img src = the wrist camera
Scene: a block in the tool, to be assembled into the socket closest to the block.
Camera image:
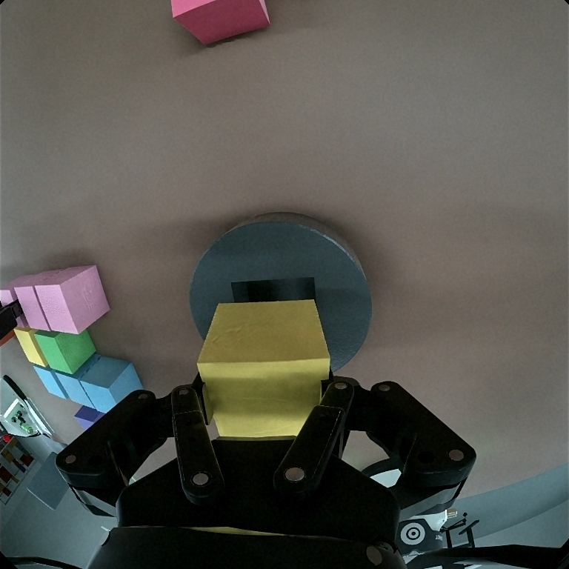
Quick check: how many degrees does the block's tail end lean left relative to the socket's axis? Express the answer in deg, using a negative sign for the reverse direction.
-9
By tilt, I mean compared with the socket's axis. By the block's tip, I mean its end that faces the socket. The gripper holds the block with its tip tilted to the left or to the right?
The tip is tilted to the left.
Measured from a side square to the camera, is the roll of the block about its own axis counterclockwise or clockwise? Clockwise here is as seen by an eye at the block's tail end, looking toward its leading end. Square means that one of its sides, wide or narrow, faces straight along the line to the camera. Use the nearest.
Counterclockwise
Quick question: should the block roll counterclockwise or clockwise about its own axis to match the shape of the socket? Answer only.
Counterclockwise
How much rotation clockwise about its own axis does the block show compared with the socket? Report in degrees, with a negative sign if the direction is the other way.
5
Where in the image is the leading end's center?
(268, 339)
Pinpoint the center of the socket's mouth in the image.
(276, 316)
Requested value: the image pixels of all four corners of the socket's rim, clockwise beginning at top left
(230, 282), (314, 277), (319, 347), (244, 348)
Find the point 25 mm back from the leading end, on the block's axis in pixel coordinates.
(267, 363)
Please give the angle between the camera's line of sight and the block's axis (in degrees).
36
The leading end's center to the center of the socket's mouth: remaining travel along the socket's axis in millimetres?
32.2 mm
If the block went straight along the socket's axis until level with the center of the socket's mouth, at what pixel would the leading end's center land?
(276, 316)
